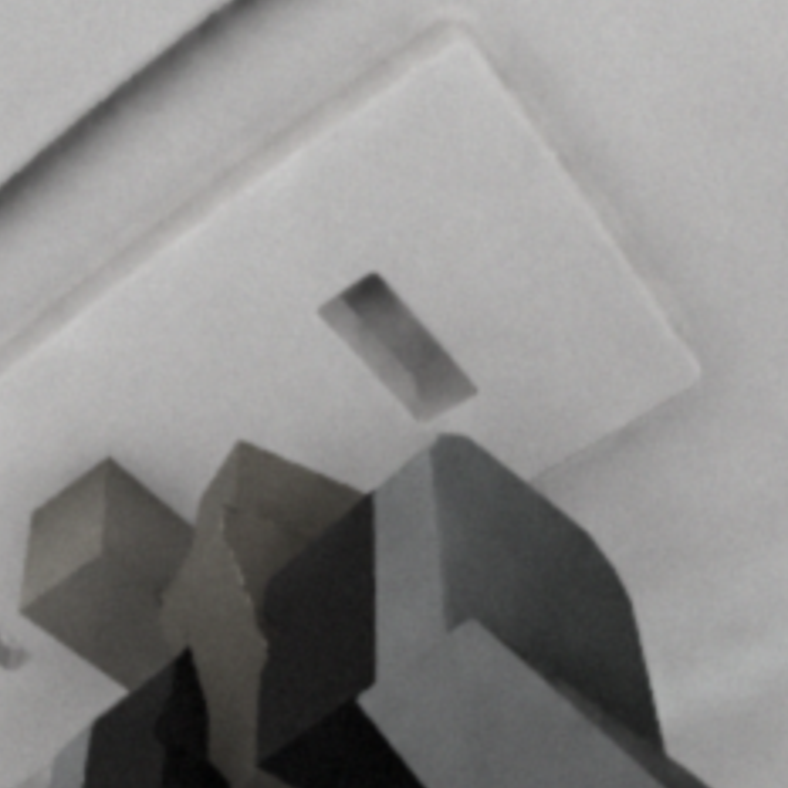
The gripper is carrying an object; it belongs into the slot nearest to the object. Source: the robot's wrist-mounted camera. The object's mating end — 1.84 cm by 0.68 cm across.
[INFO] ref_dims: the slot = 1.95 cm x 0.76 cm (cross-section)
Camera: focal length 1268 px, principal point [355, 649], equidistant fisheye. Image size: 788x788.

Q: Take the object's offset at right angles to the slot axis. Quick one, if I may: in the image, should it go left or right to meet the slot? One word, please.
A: right
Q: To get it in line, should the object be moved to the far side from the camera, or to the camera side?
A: To the far side from the camera, 12.5 mm.
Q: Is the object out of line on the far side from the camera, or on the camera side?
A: On the camera side, 12.5 mm.
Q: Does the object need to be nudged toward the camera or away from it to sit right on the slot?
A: Away from it
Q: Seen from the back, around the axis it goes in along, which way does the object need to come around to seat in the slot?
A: Clockwise
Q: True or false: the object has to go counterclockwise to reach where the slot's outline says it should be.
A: False.
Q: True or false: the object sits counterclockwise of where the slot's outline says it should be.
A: True.
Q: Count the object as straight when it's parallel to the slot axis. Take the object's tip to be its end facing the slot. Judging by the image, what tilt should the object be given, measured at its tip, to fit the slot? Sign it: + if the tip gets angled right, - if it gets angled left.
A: -4°
